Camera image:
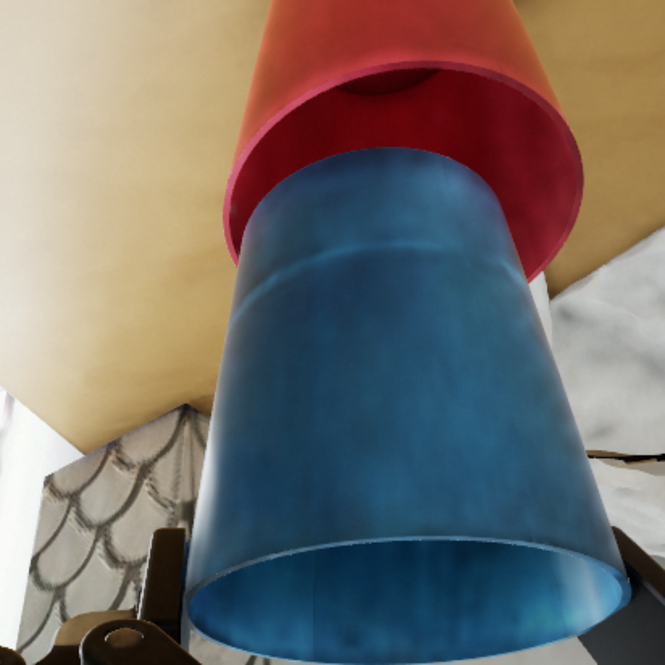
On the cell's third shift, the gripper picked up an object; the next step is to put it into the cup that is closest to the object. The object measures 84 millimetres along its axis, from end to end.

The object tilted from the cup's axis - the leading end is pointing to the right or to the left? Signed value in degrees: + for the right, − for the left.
-1

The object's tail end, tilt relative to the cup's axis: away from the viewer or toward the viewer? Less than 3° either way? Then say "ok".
Away

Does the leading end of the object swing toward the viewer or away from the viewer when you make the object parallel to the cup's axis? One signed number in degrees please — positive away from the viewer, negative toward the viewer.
+4

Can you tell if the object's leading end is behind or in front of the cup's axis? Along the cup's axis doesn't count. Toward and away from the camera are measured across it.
Behind
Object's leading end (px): [370, 247]
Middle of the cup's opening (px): [397, 223]
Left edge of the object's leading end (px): [243, 263]
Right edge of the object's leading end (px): [504, 230]
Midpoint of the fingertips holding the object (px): [373, 552]
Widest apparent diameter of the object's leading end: 265 px
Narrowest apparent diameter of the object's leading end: 177 px
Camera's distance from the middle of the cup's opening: 19.5 cm
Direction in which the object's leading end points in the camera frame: [0.01, -0.91, 0.42]
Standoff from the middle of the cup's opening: 4.8 mm
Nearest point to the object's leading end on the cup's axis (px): [398, 239]
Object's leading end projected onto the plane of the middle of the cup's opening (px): [369, 231]
